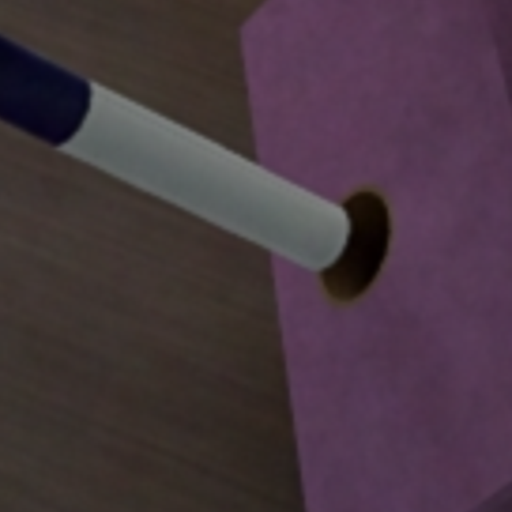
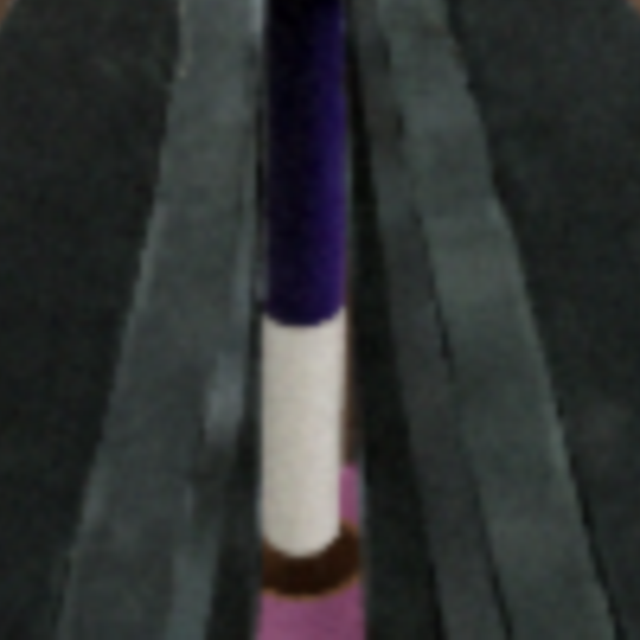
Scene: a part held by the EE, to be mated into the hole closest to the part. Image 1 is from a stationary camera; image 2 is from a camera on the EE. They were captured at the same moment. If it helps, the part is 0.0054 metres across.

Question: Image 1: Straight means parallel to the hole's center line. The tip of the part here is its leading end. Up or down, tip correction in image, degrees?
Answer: Up 6°
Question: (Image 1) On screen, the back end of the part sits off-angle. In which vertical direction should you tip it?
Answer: Down
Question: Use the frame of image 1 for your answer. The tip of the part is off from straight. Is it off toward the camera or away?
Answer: away
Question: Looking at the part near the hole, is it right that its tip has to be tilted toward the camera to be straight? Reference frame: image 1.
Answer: Yes
